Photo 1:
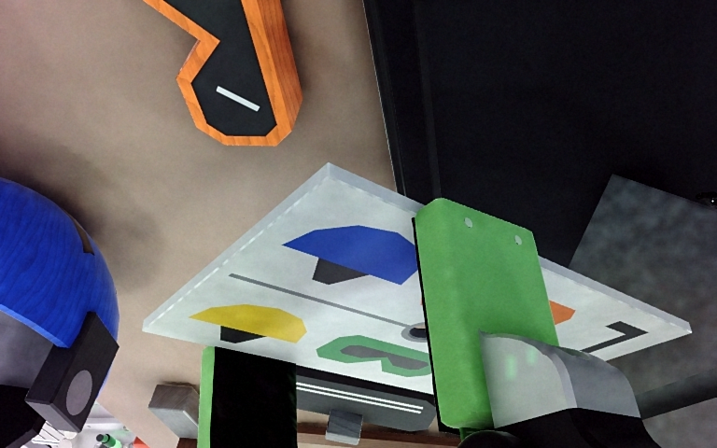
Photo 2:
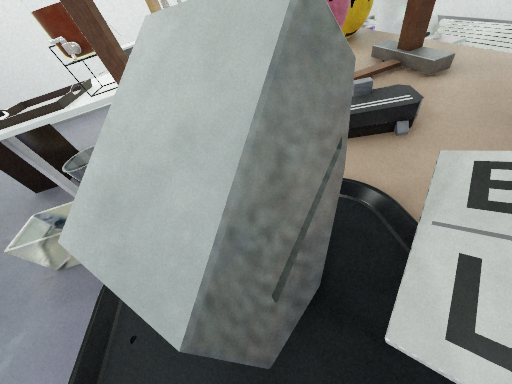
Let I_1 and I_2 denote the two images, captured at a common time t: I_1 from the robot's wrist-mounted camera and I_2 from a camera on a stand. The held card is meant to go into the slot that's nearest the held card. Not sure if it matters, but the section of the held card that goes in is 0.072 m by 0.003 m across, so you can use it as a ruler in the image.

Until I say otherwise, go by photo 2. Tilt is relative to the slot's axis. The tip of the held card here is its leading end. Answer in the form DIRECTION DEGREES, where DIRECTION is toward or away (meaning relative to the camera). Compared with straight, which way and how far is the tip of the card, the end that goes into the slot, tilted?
away 15
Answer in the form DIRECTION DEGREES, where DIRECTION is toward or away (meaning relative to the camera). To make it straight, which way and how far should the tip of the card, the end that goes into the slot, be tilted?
toward 15
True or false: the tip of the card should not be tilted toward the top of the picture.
False
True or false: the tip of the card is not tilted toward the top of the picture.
True
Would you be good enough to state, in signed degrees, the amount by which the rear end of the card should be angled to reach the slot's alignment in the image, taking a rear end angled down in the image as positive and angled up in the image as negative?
+2°
